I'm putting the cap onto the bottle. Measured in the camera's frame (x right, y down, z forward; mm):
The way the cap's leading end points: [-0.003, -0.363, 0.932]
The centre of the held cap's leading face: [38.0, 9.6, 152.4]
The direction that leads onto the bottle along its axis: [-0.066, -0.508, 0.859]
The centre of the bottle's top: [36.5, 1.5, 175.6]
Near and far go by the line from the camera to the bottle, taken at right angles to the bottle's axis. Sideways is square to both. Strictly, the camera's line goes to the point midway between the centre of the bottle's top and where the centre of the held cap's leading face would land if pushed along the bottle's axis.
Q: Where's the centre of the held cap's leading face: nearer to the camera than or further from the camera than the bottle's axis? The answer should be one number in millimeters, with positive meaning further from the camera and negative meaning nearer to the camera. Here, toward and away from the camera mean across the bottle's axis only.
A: -4.2
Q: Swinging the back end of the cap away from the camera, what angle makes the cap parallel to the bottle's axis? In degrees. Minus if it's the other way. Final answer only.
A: +9.9
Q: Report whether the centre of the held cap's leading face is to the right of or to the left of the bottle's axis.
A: right
